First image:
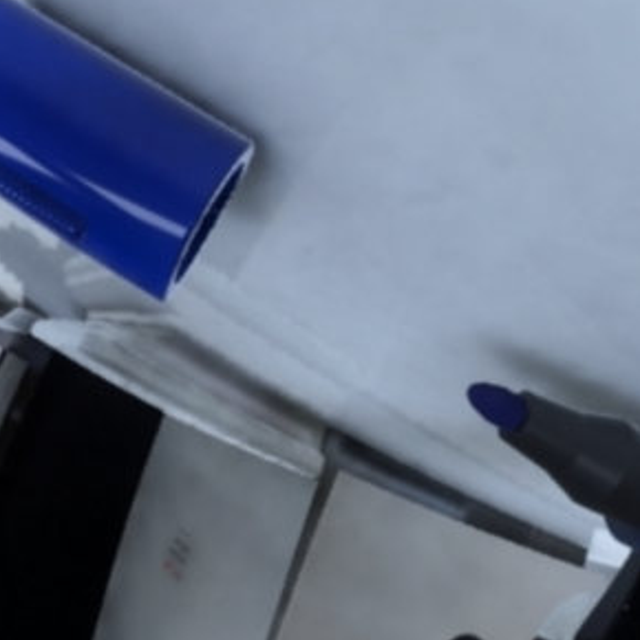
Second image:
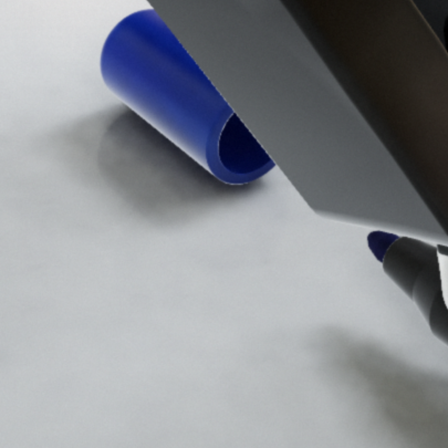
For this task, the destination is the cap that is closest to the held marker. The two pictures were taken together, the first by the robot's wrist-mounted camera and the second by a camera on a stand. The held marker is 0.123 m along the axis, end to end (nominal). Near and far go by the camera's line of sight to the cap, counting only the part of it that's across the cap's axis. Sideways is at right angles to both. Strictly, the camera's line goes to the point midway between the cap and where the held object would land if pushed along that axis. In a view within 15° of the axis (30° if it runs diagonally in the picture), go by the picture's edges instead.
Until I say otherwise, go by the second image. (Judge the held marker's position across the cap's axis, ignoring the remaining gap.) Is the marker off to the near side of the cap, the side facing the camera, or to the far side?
near
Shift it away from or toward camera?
Away
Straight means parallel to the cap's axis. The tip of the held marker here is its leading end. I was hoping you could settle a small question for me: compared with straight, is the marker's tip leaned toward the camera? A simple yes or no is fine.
No
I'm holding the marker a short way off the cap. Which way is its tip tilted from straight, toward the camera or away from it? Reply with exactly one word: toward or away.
away
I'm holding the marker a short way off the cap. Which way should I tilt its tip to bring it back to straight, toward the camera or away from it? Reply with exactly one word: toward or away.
toward
